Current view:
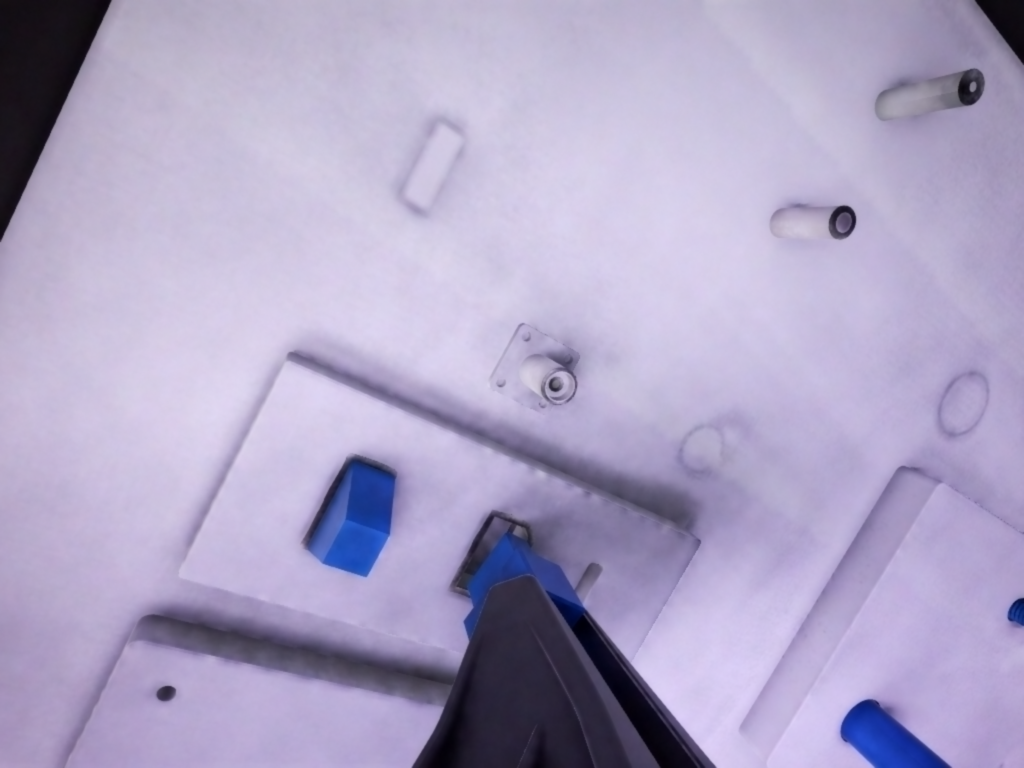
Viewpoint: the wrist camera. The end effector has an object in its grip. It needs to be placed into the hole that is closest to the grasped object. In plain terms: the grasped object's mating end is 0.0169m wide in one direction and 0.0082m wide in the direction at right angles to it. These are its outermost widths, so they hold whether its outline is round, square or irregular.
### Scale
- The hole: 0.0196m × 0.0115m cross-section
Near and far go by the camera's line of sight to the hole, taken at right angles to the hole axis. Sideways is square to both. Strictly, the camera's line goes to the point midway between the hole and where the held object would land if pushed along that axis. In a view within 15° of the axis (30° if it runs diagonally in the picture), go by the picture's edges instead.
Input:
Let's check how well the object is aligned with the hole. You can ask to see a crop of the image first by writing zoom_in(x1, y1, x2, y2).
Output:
zoom_in(450, 480, 600, 630)
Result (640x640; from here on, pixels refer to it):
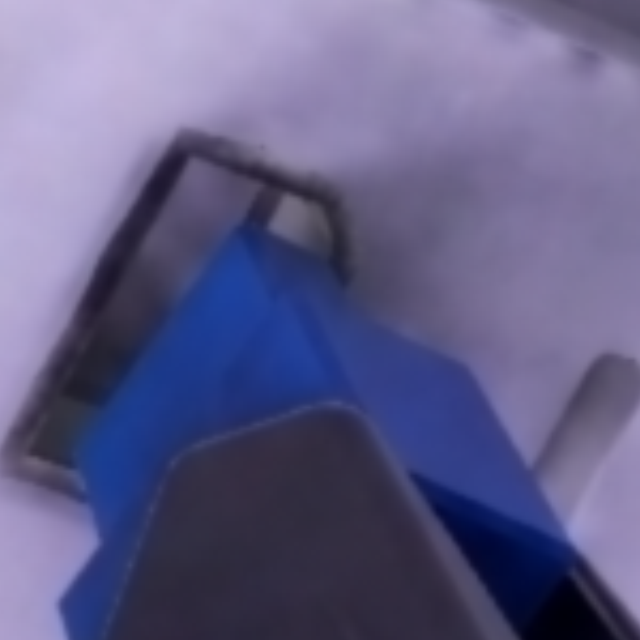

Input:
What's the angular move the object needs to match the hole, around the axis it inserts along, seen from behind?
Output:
5.2 degrees counterclockwise

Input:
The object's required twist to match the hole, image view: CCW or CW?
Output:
CCW

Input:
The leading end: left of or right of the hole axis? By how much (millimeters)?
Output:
0.1 mm right

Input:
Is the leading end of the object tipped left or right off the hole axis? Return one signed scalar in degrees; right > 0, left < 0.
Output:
3.5

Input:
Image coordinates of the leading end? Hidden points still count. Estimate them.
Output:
(212, 365)

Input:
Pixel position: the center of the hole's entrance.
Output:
(193, 336)

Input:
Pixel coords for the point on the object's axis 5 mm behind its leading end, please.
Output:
(235, 420)

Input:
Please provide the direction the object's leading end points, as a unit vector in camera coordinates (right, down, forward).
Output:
[-0.27, -0.30, 0.92]

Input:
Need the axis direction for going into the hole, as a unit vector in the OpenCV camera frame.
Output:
[-0.31, -0.25, 0.92]

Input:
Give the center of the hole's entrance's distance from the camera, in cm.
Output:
14.5 cm

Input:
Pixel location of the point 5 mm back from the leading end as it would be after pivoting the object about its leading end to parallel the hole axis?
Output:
(239, 416)

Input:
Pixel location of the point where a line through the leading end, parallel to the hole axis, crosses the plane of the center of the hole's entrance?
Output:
(196, 335)
